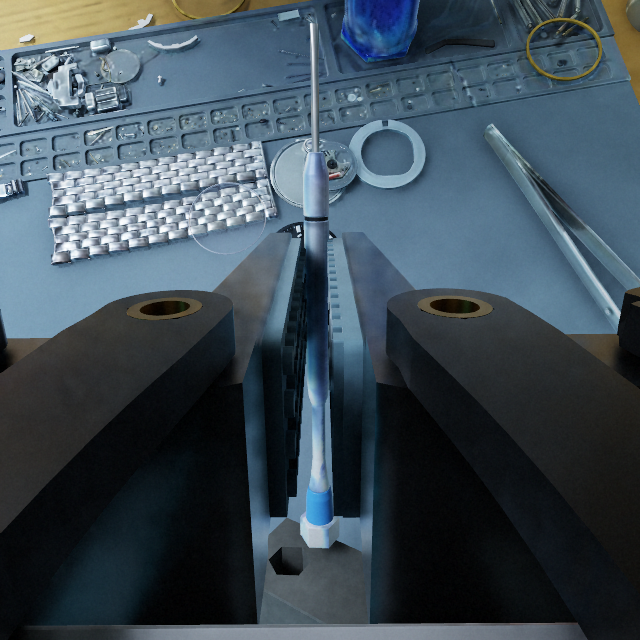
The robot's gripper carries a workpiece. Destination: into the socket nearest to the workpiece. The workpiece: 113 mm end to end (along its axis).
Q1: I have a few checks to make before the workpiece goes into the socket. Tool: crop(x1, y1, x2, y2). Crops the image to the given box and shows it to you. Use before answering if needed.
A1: crop(160, 370, 410, 620)
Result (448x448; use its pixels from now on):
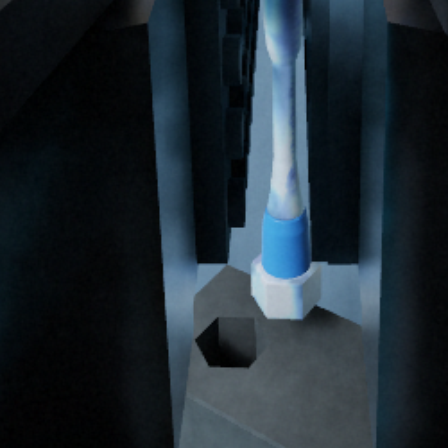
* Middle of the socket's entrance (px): [232, 341]
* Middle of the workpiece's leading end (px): [286, 298]
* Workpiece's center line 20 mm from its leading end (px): [285, 173]
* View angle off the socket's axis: 46 degrees
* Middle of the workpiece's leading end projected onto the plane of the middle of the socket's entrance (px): [287, 325]
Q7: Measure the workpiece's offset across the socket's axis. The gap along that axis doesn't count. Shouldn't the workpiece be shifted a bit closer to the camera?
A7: Yes
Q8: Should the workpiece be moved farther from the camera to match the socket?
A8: No
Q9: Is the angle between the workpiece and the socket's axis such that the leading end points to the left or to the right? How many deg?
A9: 1 degree left
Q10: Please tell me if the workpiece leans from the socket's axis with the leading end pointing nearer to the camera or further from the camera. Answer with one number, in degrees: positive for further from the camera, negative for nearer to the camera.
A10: -1
